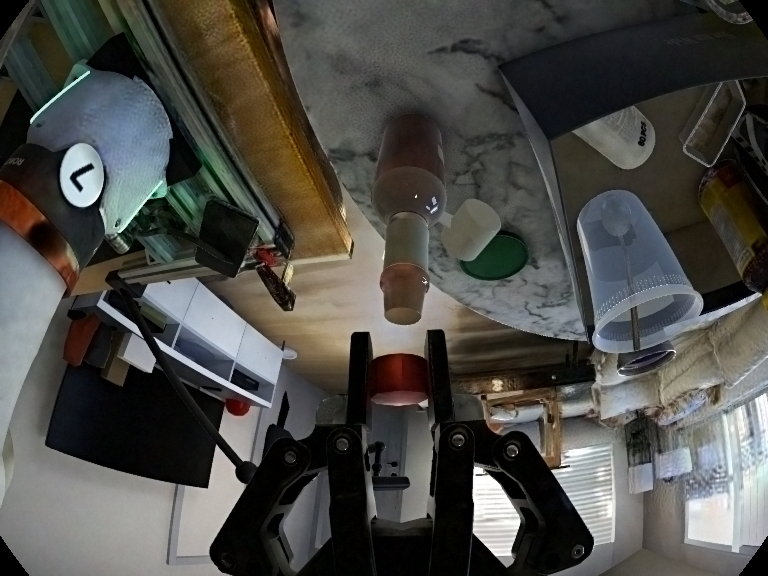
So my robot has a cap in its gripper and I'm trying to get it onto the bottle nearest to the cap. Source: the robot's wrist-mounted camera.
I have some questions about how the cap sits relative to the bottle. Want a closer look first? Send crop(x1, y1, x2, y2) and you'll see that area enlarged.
crop(280, 230, 490, 440)
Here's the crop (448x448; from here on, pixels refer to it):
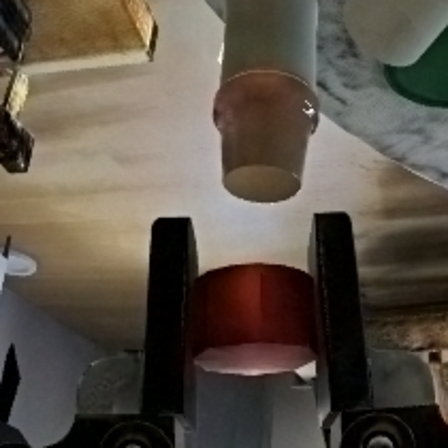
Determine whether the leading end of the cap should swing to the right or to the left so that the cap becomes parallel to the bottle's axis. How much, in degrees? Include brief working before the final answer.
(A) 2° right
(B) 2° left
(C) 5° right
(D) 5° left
Leading end at (253, 287)
10 mm back along its center line: (254, 336)
If it were straight, that would be at (249, 336)
The difference has a component of 4.8 px to the right
At about 5.32 px/mm, that's 4.8 / 5.32 = 0.9 mm
Its tail end leans asin(0.9 / 10) = 5° that way, so its leading end points to the left
Answer: C
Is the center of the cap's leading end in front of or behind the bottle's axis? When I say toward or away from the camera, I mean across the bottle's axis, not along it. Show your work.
Leading end at (253, 287), bottle at (261, 185)
Gap along the axis ≈ 28.8 mm
Pushed straight on, it lands at (262, 160)
Its miss has a component of 24.6 px toward the viewer
Scale that way ≈ 2.25 px/mm
Offset = 24.6 / 2.25 = 10.9 mm
Answer: In front
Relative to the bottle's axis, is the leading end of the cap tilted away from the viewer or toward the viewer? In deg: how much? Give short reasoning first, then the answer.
If it were straight, the cap would be seen about 70° from end-on
It's seen about 69° from end-on
Its tail end leans 70 - 69 = 1° toward the viewer, so its leading end points away from the viewer
Answer: Away, 1°
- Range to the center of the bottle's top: 15.3 cm
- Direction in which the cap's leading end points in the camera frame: [0.00, -0.82, 0.58]
